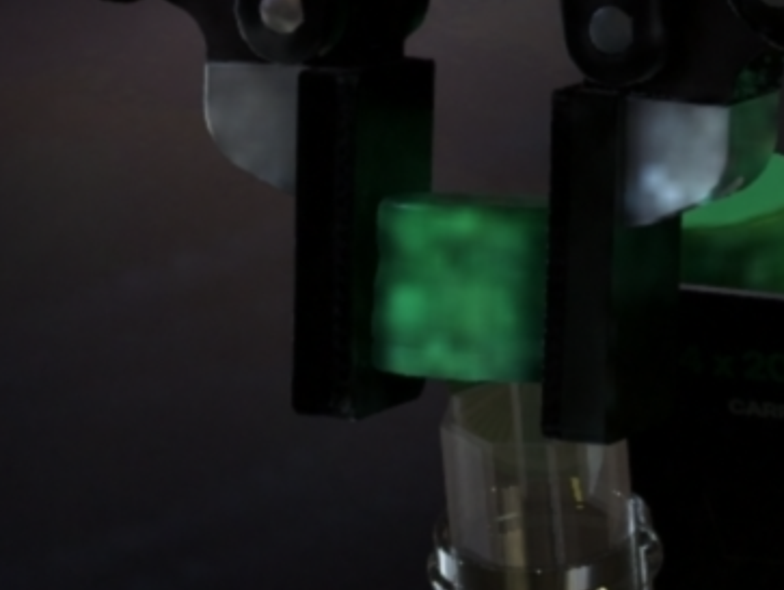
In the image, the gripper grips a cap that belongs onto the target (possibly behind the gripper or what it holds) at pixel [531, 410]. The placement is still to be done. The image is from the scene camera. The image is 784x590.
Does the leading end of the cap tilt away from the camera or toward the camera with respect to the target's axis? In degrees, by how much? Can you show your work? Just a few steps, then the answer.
If it were straight, the cap would be seen about 66° from end-on
It's seen about 85° from end-on
Its rear end leans 85 - 66 = 19° away from the camera, so its leading end points toward the camera
Answer: toward, 19 degrees
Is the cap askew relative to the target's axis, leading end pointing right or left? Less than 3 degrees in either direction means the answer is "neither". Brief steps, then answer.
Leading end at [487, 371]
10 mm back along its center line: [491, 279]
If it were straight, that would be at [479, 287]
The difference has a component of 12.2 px right
At about 9.26 px/mm, that's 12.2 / 9.26 = 1.3 mm
Its rear end leans asin(1.3 / 10) = 7° that way, so its leading end points left
Answer: left
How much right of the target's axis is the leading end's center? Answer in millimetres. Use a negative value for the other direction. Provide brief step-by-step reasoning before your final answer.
Leading end at [487, 371], target at [531, 410]
Gap along the axis ≈ 4.8 mm
Pushed straight on, it lands at [490, 411]
Its miss has a component of 41.1 px left
Scale that way ≈ 9.18 px/mm
Offset = 41.1 / 9.18 = 4.5 mm
Answer: -4.5
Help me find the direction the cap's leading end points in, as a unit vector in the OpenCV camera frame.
[-0.04, 0.99, 0.13]
